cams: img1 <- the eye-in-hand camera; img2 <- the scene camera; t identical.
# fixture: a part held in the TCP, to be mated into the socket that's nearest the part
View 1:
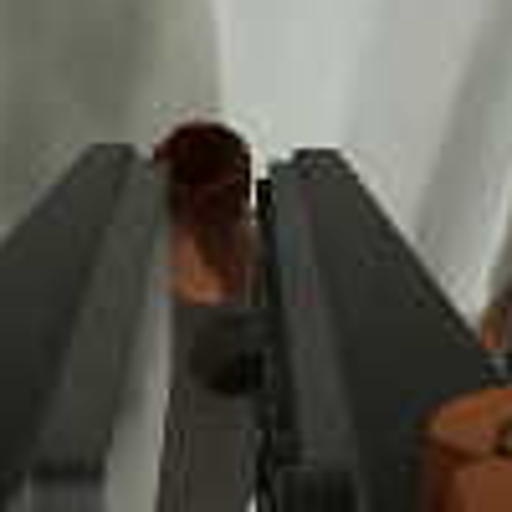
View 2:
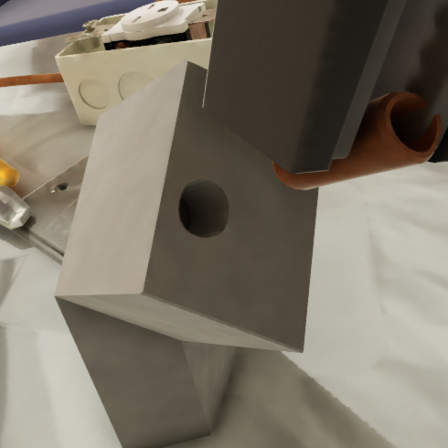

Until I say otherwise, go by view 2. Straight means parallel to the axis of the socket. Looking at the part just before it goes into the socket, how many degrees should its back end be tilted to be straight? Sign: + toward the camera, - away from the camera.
-7°

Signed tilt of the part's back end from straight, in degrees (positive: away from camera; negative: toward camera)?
-7°

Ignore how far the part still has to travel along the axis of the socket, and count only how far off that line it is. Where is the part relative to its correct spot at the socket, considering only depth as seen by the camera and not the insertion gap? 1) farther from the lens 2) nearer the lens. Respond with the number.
2
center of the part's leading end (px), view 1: (216, 271)
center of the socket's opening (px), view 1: (237, 352)
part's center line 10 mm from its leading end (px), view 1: (208, 210)
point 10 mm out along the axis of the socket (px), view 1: (220, 308)
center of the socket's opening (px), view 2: (203, 208)
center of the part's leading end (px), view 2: (294, 161)
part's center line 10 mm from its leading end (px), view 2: (354, 142)
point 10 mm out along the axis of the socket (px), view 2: (245, 197)
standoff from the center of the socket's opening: 22.0 mm
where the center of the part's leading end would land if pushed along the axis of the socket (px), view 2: (191, 192)
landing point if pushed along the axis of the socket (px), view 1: (254, 375)

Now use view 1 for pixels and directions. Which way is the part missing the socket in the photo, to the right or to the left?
It's missing it to the right.

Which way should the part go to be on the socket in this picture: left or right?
left

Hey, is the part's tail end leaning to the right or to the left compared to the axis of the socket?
right

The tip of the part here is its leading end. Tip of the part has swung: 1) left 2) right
1
